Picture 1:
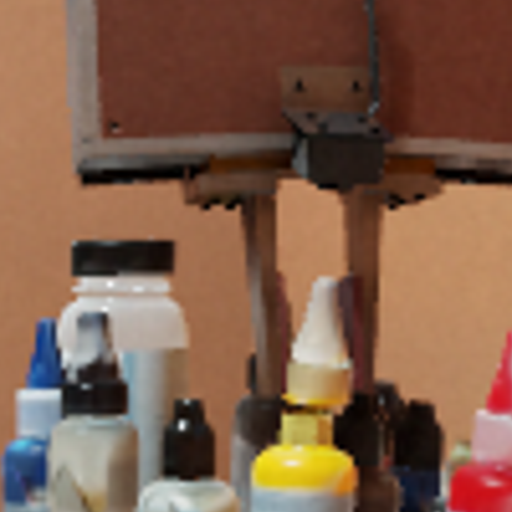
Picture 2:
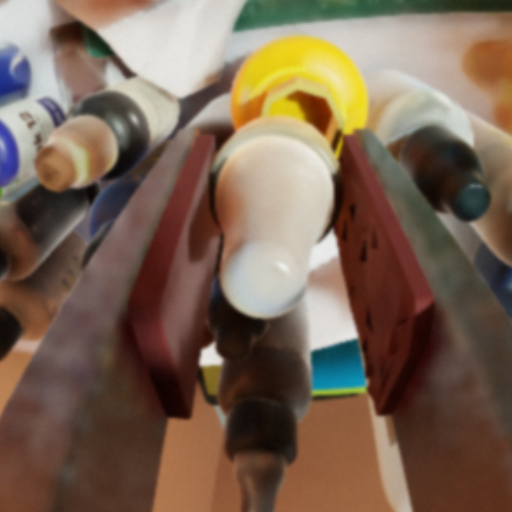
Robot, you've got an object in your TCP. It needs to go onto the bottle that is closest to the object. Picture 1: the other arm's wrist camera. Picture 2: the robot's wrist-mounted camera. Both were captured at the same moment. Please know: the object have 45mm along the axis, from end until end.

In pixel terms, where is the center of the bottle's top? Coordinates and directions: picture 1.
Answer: x=307, y=413

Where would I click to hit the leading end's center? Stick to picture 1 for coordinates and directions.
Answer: x=315, y=399

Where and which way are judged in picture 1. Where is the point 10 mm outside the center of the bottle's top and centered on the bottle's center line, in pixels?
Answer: x=309, y=386

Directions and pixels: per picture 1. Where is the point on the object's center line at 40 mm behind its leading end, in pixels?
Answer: x=325, y=292

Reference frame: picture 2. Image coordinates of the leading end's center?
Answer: x=277, y=173

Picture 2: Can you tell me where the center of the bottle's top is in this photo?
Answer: x=300, y=126

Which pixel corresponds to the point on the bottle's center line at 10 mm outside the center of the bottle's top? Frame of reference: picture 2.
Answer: x=301, y=141

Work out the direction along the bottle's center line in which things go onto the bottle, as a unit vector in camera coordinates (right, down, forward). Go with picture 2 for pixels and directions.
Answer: [0.04, -0.33, 0.94]

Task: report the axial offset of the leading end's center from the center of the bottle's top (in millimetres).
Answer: 4.7 mm

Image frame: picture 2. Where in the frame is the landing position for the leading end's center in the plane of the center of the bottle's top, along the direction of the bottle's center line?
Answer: x=278, y=165

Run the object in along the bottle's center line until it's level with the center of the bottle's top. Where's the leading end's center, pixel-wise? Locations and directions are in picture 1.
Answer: x=314, y=411

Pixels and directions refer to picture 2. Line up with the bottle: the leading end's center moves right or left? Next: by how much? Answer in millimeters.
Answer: Right, 4.2 mm

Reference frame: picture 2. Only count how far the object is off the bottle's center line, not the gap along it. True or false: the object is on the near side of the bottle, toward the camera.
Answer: False

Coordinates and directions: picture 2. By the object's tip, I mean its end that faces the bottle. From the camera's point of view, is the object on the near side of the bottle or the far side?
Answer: The far side.

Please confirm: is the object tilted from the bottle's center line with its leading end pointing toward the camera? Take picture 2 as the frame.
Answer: No
